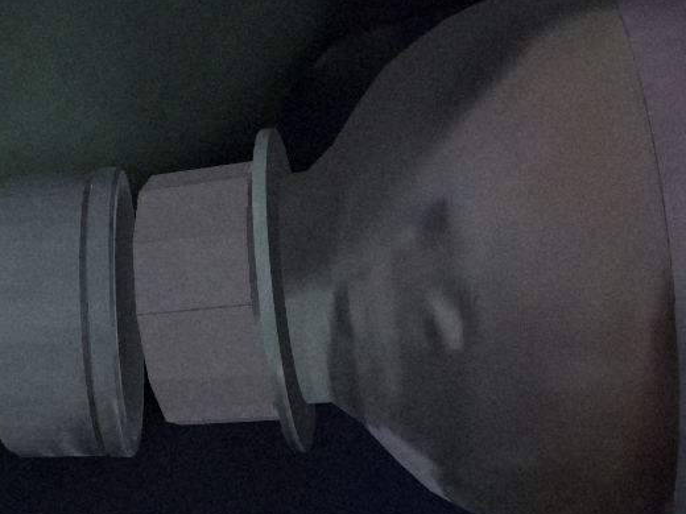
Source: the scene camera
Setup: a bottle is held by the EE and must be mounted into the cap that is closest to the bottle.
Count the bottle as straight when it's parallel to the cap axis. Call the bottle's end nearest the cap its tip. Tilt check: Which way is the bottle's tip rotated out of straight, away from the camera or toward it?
The tip is rotated 9° away from the camera.

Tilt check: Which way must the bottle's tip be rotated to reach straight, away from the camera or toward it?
The tip must be rotated 9° toward the camera.

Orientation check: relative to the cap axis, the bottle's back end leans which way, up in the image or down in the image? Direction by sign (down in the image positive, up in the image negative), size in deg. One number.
-3

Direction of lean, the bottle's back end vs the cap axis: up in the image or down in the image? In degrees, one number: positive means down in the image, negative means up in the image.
-3

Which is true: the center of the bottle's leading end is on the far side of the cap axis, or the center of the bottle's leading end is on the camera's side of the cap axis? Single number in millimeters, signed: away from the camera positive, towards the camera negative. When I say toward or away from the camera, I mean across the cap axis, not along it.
-2

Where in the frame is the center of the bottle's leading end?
(166, 300)

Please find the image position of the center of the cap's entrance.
(130, 310)

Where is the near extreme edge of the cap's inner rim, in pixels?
(115, 311)

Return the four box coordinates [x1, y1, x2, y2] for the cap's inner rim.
[114, 183, 142, 440]

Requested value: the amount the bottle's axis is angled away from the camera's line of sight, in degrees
77

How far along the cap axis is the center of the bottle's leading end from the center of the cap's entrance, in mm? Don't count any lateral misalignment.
5 mm

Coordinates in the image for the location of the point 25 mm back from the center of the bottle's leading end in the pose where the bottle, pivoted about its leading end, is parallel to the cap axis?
(365, 291)

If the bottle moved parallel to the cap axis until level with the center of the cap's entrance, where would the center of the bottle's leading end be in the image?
(128, 302)
